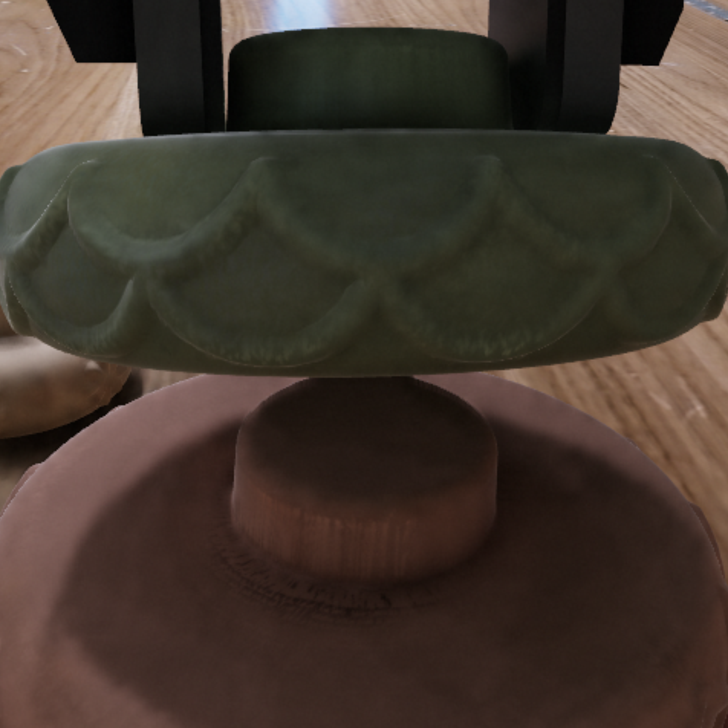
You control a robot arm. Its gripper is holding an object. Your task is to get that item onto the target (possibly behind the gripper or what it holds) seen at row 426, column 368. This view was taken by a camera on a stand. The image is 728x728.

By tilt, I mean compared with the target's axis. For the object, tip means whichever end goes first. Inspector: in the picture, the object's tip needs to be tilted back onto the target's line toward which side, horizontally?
Left
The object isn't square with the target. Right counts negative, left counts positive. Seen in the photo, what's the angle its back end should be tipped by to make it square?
-3°
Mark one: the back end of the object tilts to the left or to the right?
left
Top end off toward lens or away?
away
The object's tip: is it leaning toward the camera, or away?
toward
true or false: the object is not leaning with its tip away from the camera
true
